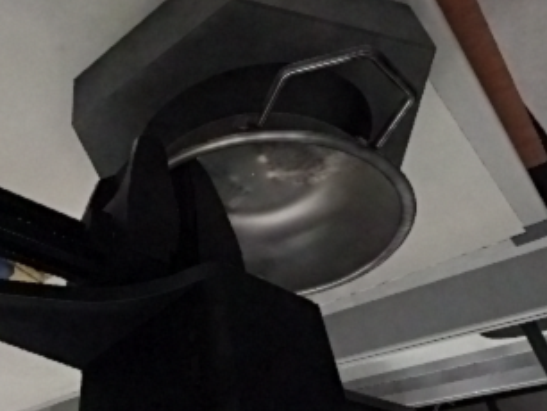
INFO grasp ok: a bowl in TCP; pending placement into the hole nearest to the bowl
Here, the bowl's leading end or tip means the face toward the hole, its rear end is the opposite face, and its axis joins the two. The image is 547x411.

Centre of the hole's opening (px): [251, 155]
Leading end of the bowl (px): [251, 173]
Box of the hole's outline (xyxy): [136, 62, 371, 217]
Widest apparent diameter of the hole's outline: 240 px
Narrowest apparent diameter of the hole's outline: 148 px
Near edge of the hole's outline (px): [231, 69]
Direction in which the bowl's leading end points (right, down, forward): [0.04, -0.77, 0.64]
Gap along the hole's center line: 5 mm
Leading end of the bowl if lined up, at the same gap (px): [253, 164]

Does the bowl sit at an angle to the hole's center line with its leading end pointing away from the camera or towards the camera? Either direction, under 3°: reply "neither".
Away

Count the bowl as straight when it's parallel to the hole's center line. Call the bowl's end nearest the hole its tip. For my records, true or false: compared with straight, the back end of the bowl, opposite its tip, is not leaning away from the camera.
True

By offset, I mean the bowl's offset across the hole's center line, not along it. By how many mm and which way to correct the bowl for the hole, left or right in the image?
2 mm right

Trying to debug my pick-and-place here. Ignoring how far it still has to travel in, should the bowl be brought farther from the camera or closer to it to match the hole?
Closer
